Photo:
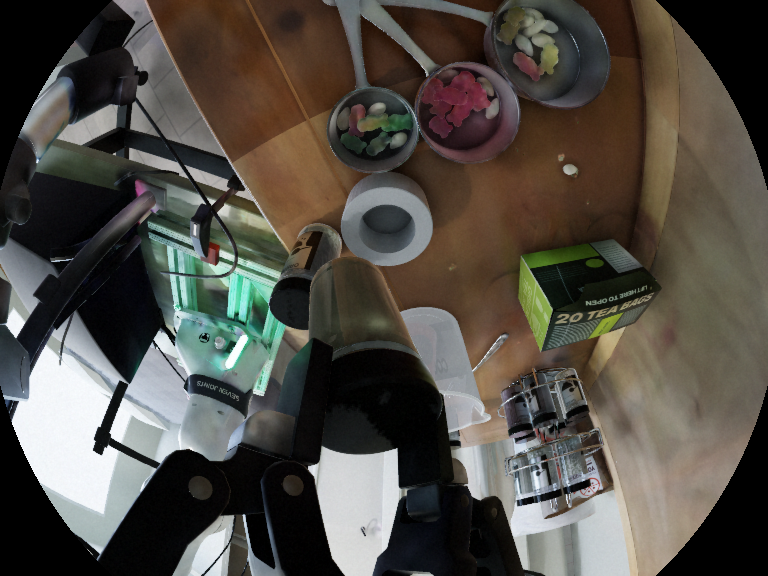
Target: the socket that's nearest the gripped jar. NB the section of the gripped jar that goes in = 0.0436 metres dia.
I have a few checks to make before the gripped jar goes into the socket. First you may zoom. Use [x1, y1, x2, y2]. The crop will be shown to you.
[210, 80, 640, 510]
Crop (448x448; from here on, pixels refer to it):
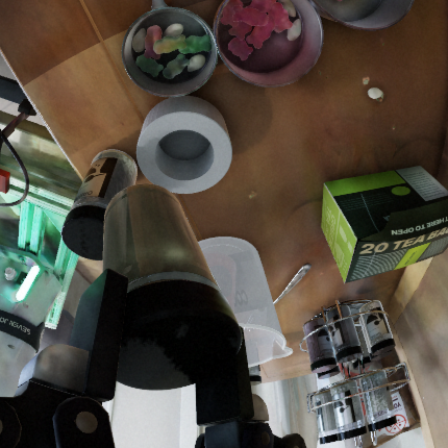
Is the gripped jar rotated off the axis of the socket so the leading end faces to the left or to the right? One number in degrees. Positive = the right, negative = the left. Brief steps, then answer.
Leading end at (143, 218)
50 mm back along its center line: (155, 277)
If it were straight, that would be at (132, 297)
The difference has a component of 23.2 px to the right
At about 2.36 px/mm, that's 23.2 / 2.36 = 9.8 mm
Its rear end leans asin(9.8 / 50) = 11° that way, so its leading end points to the left
Answer: -11
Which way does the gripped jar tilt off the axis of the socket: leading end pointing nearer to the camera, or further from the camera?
Further
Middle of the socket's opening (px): (184, 156)
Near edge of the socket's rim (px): (187, 129)
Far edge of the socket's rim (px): (181, 180)
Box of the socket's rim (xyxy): [154, 129, 214, 180]
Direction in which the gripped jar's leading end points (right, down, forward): [-0.21, -0.47, 0.85]
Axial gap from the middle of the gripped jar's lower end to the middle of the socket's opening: 68.3 mm
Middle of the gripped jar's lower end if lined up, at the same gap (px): (183, 221)
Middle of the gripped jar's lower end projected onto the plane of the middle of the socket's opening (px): (154, 154)
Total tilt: 19°
